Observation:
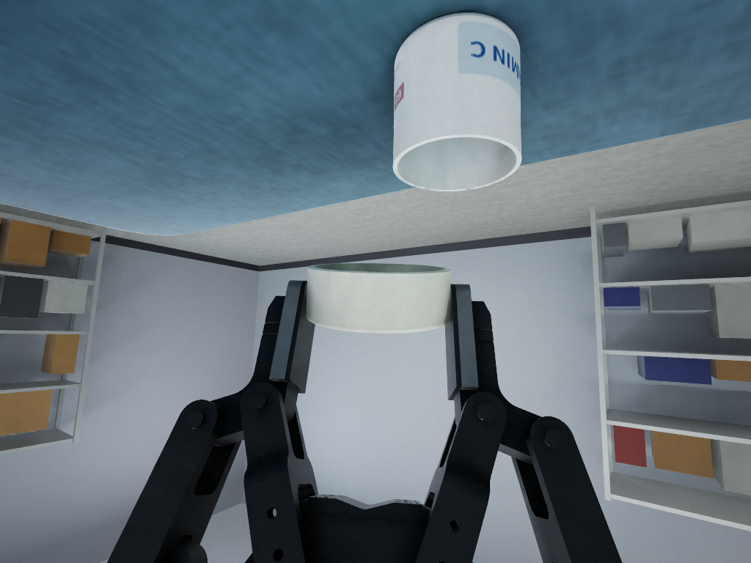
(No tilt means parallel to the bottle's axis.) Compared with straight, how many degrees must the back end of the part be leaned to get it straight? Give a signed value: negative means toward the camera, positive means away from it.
-13.8°
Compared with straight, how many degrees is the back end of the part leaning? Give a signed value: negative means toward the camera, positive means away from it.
+13.8°
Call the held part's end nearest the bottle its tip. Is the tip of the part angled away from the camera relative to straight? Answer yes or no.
no
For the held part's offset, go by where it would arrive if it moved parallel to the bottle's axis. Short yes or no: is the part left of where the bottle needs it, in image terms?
Yes
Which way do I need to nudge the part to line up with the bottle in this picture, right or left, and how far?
Right, 28 mm
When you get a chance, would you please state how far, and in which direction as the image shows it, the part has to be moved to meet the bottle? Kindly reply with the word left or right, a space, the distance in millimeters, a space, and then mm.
right 28 mm
